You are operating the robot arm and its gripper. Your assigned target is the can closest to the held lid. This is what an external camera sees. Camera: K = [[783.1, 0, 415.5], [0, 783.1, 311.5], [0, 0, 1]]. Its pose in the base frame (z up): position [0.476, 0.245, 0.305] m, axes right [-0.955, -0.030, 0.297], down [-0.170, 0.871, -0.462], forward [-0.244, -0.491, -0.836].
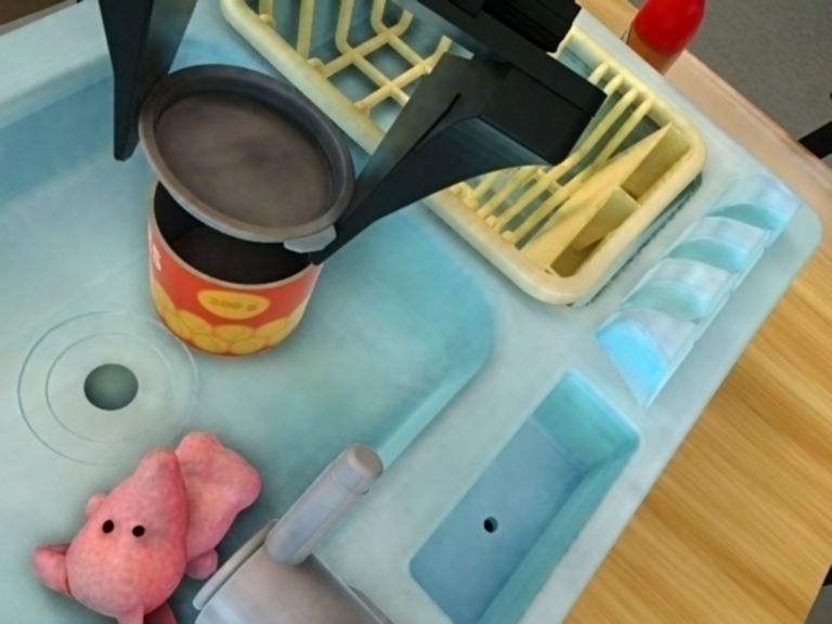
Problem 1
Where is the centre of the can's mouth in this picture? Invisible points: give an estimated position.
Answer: (245, 209)
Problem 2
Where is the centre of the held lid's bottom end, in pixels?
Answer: (246, 164)
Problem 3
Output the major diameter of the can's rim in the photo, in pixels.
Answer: 178
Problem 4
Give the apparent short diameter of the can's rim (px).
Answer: 141
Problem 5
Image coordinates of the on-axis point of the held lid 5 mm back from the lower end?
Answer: (251, 153)
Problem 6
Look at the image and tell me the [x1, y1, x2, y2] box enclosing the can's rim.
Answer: [153, 140, 330, 285]
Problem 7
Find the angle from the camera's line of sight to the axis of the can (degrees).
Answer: 36
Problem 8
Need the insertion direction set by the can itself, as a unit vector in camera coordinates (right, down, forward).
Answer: [-0.30, 0.46, 0.84]
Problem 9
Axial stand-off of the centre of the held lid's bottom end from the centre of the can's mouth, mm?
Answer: 25.8 mm
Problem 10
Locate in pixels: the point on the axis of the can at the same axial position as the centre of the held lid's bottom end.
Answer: (255, 161)
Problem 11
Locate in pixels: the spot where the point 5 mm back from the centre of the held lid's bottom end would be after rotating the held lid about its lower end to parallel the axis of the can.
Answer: (248, 154)
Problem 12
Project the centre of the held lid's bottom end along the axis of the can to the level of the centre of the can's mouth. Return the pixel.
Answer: (237, 211)
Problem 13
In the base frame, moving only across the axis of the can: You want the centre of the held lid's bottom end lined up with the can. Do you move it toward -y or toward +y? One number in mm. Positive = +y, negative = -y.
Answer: -1.8
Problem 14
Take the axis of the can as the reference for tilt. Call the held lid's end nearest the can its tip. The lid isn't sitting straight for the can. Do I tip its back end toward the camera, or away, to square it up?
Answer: Toward
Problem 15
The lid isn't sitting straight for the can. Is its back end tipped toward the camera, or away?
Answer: Away
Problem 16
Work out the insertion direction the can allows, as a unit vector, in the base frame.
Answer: [0.00, 0.00, -1.00]
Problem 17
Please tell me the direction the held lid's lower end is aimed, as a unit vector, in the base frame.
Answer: [0.18, 0.08, -0.98]
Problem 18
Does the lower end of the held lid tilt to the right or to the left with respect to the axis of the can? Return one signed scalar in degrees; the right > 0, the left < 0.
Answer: -10
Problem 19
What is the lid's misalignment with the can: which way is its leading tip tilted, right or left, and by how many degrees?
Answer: Left, 10 degrees
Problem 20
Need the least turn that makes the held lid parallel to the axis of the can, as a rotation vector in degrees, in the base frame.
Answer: [-5, 10, 0]
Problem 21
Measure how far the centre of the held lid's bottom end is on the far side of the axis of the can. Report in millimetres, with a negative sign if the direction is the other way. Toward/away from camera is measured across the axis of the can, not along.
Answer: -1.9
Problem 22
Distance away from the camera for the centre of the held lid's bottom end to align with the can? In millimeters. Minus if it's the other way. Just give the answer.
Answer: 1.9
